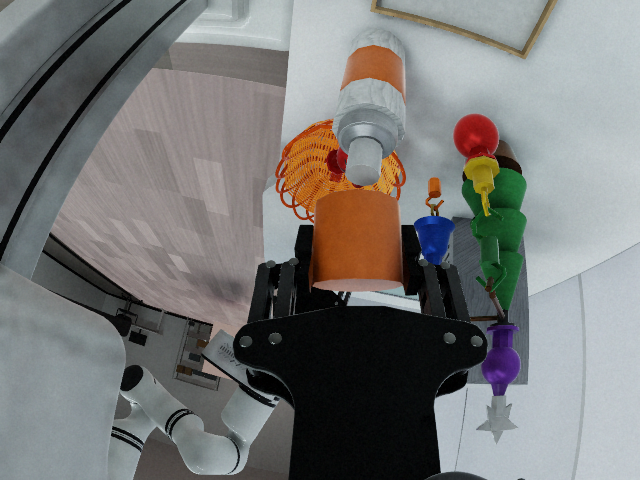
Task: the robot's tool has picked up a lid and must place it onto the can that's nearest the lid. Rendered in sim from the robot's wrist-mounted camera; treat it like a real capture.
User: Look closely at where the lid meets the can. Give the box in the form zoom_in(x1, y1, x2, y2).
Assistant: zoom_in(220, 100, 440, 320)
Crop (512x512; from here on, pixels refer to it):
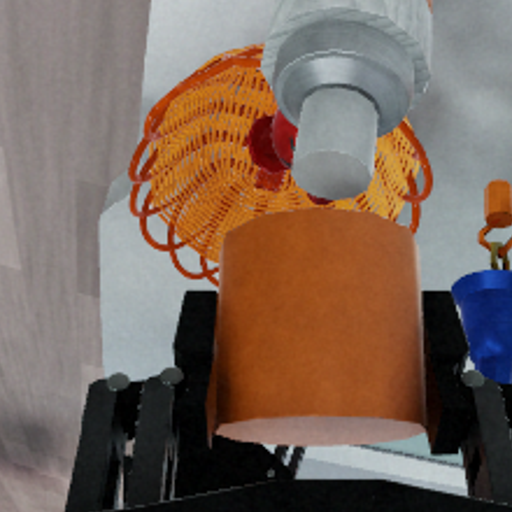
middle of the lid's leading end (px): (319,249)
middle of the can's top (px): (331,176)
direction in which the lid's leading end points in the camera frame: [0.02, -0.96, 0.28]
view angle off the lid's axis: 67.8 degrees
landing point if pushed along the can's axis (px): (327,185)
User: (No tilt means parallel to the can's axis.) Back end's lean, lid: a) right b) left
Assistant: a
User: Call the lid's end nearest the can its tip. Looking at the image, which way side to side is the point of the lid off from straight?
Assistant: Left
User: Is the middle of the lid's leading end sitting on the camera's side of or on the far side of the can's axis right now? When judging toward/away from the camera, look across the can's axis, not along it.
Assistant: far side
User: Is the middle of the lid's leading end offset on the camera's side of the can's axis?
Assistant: no
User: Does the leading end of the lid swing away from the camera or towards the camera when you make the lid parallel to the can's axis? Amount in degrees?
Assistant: away, 9.6 degrees
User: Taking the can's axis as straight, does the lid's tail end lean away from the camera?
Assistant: yes
